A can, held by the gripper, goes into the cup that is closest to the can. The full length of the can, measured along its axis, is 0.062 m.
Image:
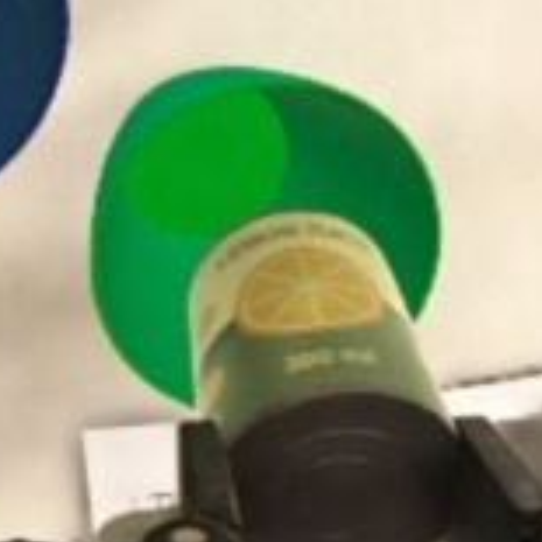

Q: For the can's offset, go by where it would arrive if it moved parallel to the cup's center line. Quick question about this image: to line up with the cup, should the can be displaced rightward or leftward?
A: It should be displaced leftward.
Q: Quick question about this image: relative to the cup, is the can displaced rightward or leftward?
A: It's displaced rightward.
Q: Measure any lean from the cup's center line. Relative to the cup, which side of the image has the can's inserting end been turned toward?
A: Right
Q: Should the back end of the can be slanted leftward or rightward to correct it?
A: It should be slanted rightward.
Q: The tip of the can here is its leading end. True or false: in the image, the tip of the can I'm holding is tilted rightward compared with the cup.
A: True
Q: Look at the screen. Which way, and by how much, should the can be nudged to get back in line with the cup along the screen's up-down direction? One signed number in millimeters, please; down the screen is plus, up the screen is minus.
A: -5.2 mm
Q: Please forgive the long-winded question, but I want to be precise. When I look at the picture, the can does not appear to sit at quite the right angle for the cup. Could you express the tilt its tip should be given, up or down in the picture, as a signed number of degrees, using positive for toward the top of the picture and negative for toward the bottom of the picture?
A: -7°
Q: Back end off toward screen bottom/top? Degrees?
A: Toward screen bottom, 7°
